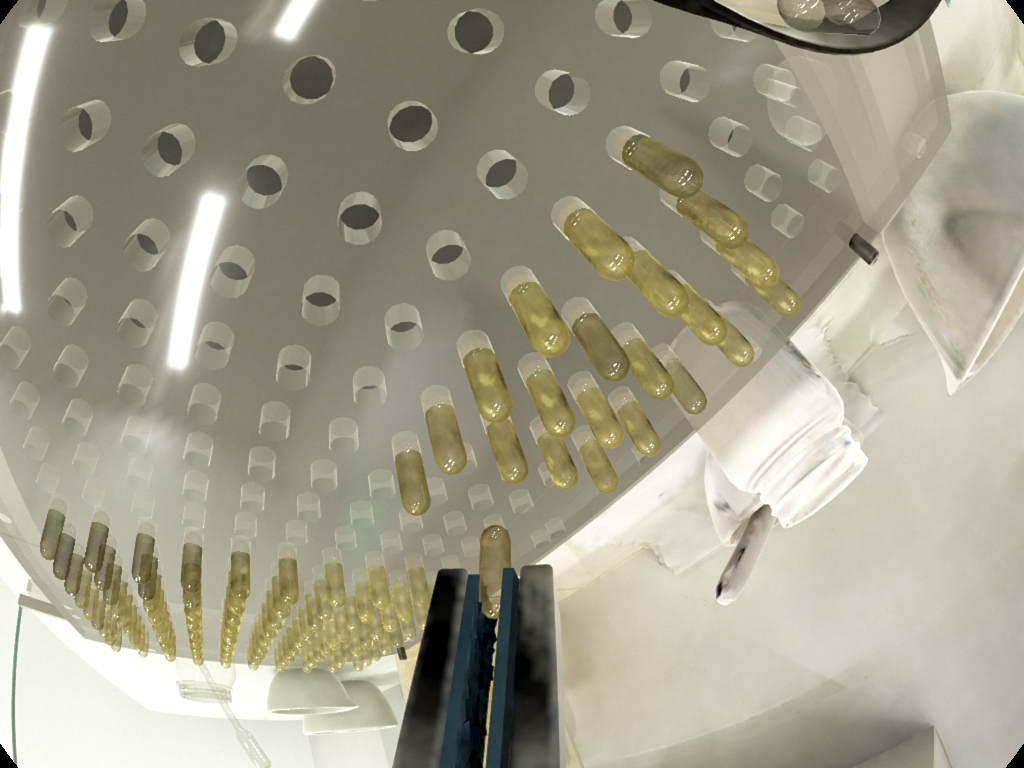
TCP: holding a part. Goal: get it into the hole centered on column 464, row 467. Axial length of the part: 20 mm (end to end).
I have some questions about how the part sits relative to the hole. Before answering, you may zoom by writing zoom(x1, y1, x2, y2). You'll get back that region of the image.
zoom(370, 410, 650, 690)
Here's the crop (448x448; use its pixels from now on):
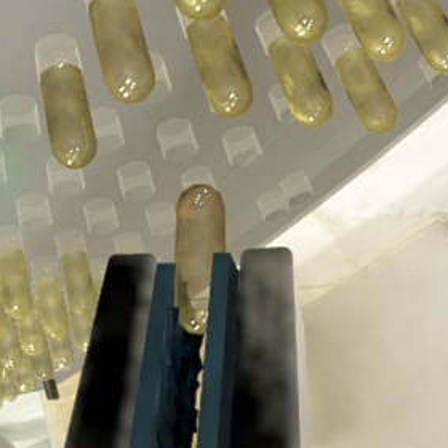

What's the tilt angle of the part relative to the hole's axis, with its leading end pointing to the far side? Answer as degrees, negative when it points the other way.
3

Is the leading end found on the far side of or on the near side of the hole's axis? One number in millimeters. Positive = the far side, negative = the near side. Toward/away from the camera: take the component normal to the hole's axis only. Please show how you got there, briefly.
Leading end at (200, 185), hole at (151, 92)
Gap along the axis ≈ 21.0 mm
Pushed straight in, it lands at (161, 58)
Its miss has a component of 30.1 px to the near side
Scale that way ≈ 3.8 px/mm
Offset = 30.1 / 3.8 = 7.9 mm
Final answer: -7.9

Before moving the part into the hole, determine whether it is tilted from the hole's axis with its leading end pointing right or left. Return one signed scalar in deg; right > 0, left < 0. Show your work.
Leading end at (200, 185)
10 mm back along its center line: (200, 258)
If it were straight, that would be at (223, 256)
The difference has a component of 22.6 px left
At about 8.34 px/mm, that's 22.6 / 8.34 = 2.7 mm
Its rear end leans asin(2.7 / 10) = 16° that way, so its leading end points right
Final answer: 16

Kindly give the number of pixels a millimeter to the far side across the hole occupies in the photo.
3.6

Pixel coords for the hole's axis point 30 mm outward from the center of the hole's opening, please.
(206, 273)

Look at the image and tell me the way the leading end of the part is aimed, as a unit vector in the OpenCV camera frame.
[-0.02, -0.71, 0.71]

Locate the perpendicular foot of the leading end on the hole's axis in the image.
(187, 214)
